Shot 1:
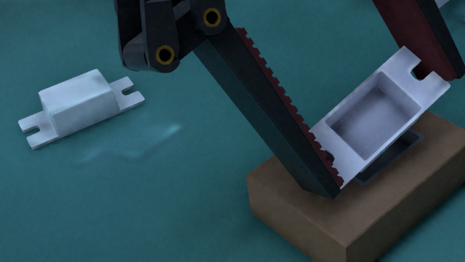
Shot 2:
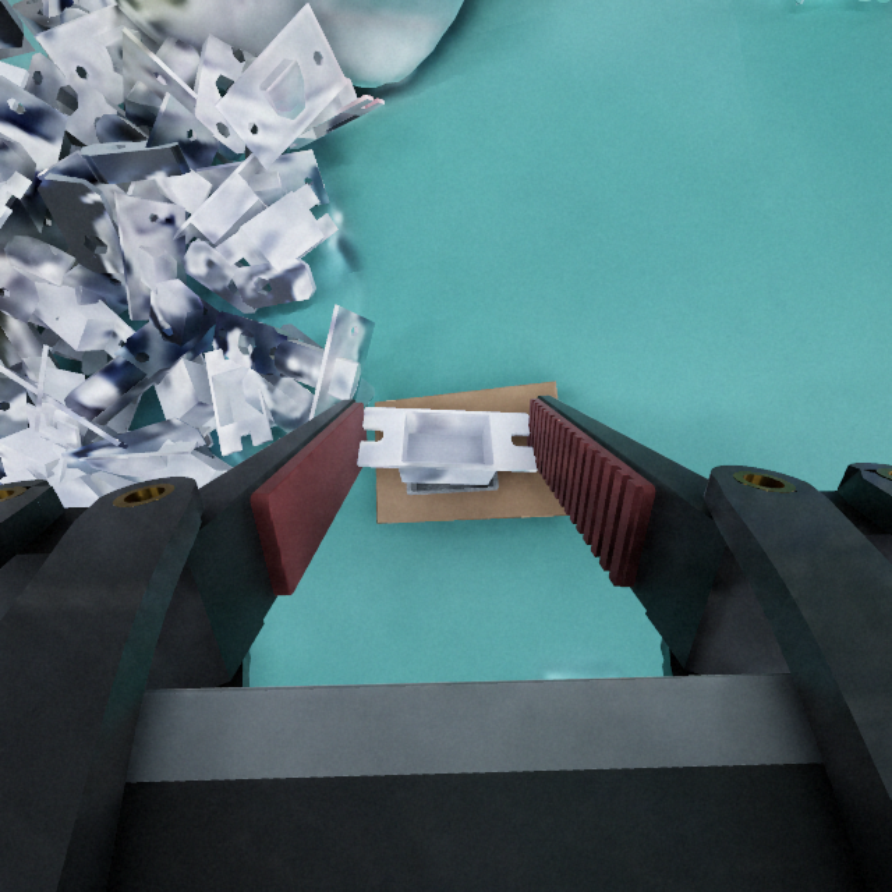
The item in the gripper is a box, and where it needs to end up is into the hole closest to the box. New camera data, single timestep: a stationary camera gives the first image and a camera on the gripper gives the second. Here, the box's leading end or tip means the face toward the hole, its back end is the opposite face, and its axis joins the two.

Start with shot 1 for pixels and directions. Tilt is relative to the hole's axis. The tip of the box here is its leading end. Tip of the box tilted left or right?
Left
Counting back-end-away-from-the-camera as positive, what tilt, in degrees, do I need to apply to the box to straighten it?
27.7 degrees
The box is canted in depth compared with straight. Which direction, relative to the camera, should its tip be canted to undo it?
Toward the camera
